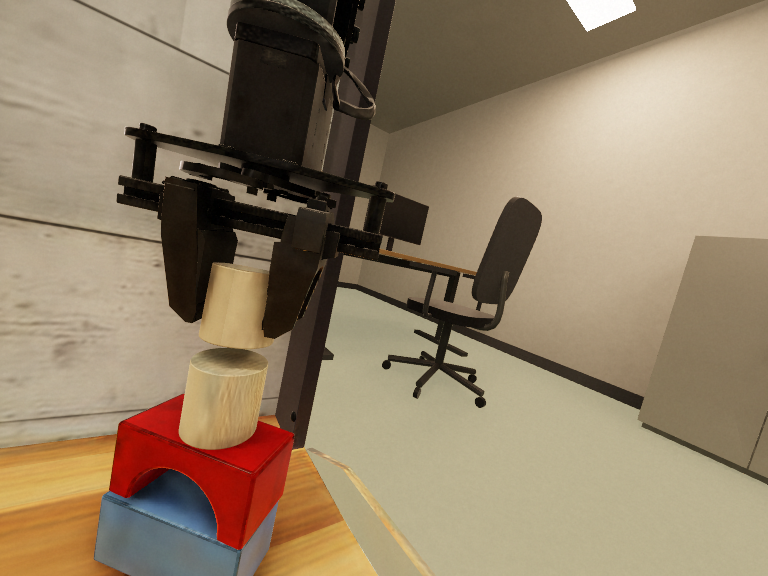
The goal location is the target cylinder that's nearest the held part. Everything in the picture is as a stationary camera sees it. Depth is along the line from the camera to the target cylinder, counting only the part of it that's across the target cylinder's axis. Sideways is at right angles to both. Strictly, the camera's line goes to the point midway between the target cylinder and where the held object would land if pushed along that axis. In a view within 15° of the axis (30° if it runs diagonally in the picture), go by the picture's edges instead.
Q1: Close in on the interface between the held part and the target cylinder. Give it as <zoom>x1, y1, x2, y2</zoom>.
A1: <zoom>130, 230, 300, 400</zoom>
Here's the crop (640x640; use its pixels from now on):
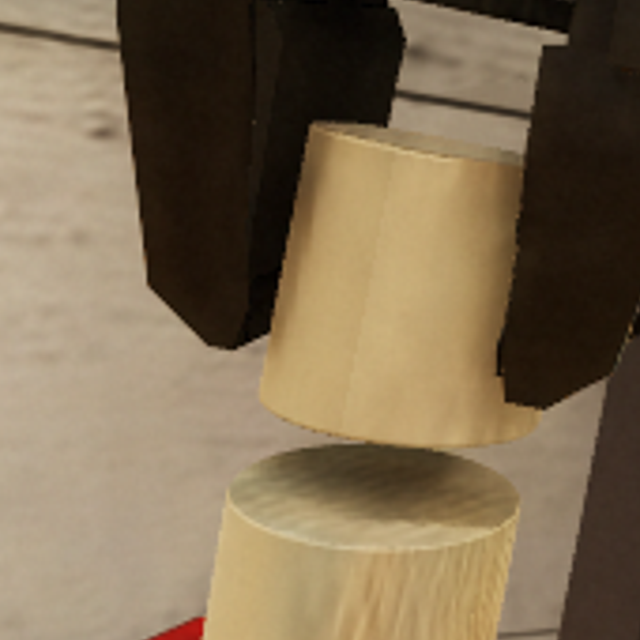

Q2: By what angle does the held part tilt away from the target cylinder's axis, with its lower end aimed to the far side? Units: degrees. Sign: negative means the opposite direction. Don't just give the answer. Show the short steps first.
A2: Lower end at (405, 408)
20 mm back along its center line: (440, 232)
If it were straight, that would be at (436, 233)
The difference has a component of 1.7 px to the far side
At about 1.72 px/mm, that's 1.7 / 1.72 = 1.0 mm
Its top leans asin(1.0 / 20) = 3° that way, so its lower end points to the near side
So: -3

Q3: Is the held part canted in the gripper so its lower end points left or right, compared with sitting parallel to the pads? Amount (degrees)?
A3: 0 deg

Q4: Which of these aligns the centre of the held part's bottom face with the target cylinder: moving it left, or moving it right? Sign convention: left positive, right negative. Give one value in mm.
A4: 0.9

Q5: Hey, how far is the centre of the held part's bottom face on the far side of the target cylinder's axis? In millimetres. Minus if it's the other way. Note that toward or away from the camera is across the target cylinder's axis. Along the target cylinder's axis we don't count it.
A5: 4.9

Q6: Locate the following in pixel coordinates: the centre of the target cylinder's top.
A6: (382, 488)

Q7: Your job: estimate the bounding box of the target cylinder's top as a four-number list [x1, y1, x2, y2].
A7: [229, 440, 520, 545]

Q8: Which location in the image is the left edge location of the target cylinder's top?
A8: (228, 479)

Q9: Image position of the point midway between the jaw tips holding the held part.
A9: (417, 352)

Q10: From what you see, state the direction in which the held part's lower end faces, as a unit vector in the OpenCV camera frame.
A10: [-0.21, 0.98, 0.04]

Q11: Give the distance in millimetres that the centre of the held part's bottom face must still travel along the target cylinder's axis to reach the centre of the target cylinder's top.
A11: 7.3 mm

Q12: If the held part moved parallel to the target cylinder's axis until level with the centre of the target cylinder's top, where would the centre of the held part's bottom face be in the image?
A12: (394, 471)
